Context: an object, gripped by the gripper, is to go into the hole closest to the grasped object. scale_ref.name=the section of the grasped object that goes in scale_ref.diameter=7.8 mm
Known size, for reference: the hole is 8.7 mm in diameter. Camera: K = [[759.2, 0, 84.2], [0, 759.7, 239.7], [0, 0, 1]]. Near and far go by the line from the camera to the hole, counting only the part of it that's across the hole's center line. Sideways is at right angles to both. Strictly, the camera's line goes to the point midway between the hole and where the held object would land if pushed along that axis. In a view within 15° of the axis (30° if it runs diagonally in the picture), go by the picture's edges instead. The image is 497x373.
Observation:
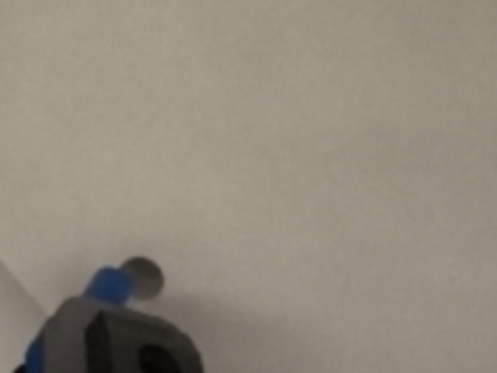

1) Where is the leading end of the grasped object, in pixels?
(113, 284)

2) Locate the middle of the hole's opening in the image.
(140, 279)

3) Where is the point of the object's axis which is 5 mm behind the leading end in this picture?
(104, 298)

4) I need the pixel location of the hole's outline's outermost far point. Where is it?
(129, 297)

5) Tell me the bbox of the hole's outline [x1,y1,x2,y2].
[117, 258, 162, 301]

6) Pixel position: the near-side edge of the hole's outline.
(150, 261)

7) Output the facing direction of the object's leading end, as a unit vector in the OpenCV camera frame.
[0.33, -0.45, 0.83]

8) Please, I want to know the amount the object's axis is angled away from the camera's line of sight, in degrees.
36

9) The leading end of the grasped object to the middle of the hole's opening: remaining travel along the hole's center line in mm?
9.1 mm

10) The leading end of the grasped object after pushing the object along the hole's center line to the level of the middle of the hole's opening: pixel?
(123, 267)

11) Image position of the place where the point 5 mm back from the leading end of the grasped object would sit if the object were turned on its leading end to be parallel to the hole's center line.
(106, 294)

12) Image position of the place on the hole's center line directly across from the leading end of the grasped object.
(130, 297)

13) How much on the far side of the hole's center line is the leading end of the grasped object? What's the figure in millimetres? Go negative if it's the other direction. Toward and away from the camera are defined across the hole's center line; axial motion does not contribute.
-0.5
